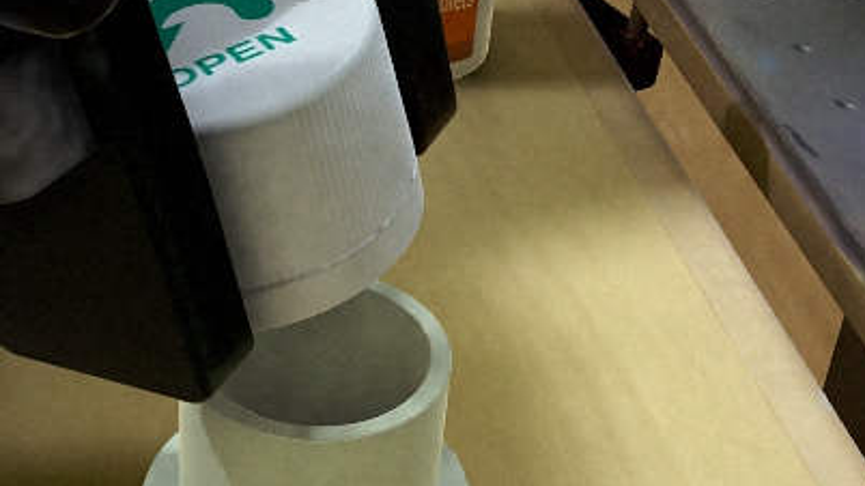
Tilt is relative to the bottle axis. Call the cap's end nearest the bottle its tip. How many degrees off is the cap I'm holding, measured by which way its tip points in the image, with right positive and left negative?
14°
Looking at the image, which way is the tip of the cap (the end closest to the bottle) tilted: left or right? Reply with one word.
right
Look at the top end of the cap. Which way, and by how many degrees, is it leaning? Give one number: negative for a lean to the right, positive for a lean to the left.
+14°
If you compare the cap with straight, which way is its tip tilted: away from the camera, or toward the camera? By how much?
Away from the camera, 2 degrees
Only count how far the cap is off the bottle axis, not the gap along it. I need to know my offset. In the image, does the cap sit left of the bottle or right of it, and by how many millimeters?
Left of it, 6 mm
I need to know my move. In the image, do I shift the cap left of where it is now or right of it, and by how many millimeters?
Right of it, 6 mm
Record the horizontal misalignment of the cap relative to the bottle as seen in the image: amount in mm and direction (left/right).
6 mm left
